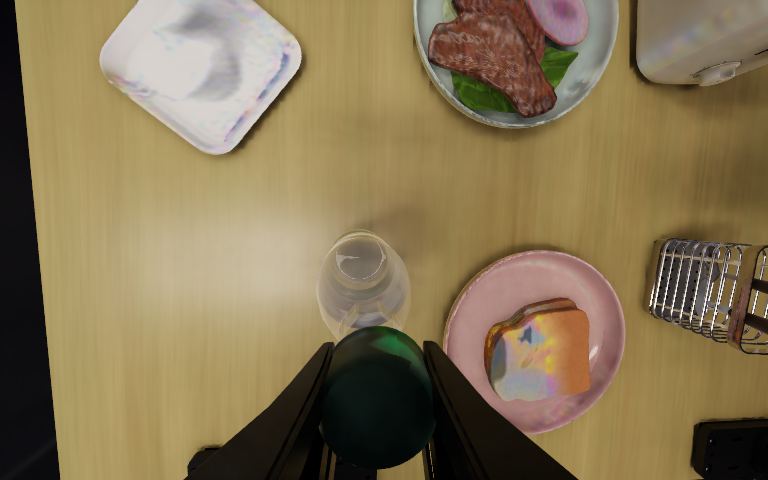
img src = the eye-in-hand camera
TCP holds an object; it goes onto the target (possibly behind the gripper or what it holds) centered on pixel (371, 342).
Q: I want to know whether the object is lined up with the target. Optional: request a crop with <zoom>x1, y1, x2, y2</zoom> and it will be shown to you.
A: <zoom>310, 270, 490, 450</zoom>
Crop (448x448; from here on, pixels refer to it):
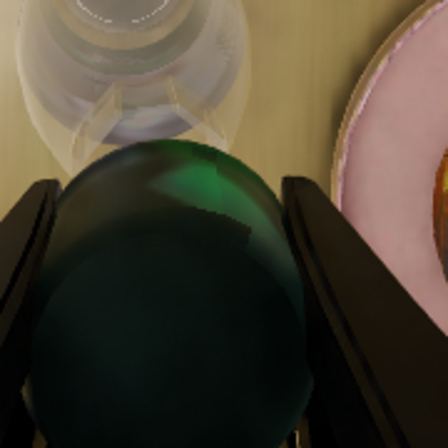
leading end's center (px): (166,266)
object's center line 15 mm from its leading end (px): (168,343)
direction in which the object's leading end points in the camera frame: [-0.04, -0.07, 1.00]
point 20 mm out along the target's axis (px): (162,246)
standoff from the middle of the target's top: 24.7 mm
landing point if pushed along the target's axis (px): (153,178)
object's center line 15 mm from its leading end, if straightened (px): (178,347)

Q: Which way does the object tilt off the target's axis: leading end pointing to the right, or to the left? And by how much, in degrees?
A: right, 4°

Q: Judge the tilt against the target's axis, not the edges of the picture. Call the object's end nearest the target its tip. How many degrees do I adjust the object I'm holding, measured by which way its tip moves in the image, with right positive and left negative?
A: -4°

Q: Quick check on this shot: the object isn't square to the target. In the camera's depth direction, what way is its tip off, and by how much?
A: Away from the camera, 2°

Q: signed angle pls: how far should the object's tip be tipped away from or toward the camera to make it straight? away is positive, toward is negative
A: -2°

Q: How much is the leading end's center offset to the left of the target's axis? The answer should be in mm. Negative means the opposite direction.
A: -0.1
